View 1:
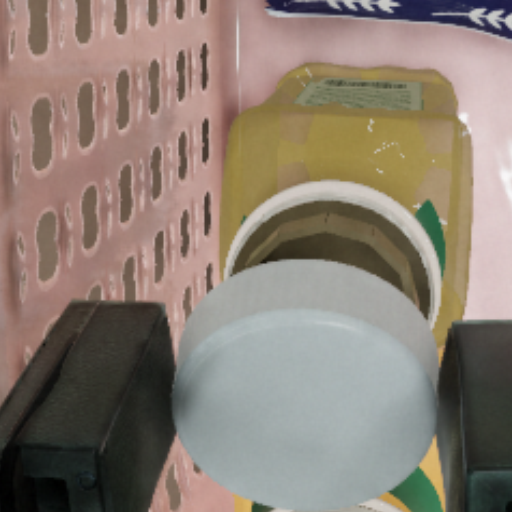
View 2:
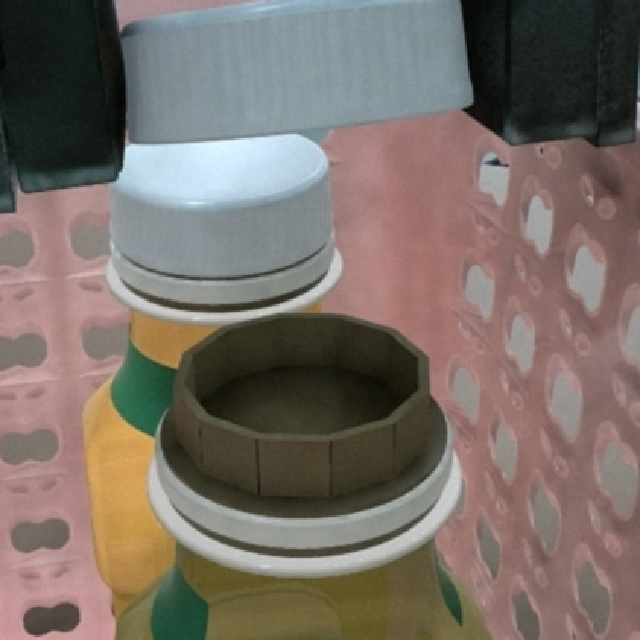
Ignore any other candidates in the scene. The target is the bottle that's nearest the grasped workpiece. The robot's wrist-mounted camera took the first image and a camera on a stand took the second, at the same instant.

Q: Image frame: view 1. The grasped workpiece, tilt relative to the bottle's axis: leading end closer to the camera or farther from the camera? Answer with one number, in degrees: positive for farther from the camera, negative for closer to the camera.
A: -17
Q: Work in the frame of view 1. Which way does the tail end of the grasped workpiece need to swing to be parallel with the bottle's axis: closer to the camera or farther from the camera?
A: Closer
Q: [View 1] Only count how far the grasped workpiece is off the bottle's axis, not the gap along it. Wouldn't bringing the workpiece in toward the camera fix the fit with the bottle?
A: No
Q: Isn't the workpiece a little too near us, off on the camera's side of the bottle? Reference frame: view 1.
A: Yes
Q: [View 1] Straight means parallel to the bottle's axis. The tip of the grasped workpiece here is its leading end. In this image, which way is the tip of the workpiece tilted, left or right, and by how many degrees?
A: Left, 7 degrees
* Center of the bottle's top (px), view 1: (324, 314)
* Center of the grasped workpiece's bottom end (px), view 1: (308, 366)
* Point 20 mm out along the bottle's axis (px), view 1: (314, 353)
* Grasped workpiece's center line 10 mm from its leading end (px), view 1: (304, 409)
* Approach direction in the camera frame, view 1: [0.09, -0.12, 0.99]
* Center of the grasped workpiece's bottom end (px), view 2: (300, 123)
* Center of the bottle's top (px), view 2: (303, 369)
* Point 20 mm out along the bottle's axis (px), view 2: (300, 227)
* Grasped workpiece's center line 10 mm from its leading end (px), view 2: (290, 33)
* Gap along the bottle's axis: 34 mm
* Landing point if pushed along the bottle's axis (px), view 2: (304, 383)
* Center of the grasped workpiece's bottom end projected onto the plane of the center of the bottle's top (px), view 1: (327, 296)
